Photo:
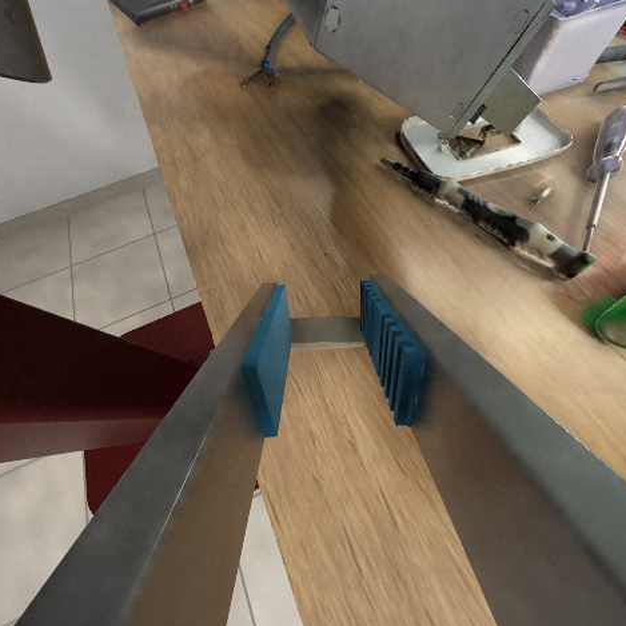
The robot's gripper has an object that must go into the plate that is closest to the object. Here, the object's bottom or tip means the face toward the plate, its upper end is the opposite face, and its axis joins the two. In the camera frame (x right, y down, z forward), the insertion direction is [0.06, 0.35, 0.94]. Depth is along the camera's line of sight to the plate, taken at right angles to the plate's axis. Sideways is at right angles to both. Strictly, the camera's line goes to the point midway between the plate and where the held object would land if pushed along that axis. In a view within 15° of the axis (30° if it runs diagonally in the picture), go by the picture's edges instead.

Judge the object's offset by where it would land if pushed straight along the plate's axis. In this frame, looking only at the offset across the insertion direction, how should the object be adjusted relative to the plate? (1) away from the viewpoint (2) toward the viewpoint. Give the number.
1

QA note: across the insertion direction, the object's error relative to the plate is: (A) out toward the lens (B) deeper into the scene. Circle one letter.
A

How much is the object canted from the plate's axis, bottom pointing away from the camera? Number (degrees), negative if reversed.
5

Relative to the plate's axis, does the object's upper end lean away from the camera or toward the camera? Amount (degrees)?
Toward, 5 deg

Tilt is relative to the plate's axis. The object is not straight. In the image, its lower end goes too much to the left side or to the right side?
right

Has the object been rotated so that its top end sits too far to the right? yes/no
no

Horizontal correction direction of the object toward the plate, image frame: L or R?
L

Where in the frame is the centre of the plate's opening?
[482, 132]

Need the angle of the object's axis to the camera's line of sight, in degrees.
59 deg

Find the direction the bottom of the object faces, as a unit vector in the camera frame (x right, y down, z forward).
[0.22, 0.33, 0.92]

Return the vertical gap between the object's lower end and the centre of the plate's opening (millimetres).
9.1 mm

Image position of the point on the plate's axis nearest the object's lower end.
[489, 119]

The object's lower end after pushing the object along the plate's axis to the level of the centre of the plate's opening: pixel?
[485, 145]
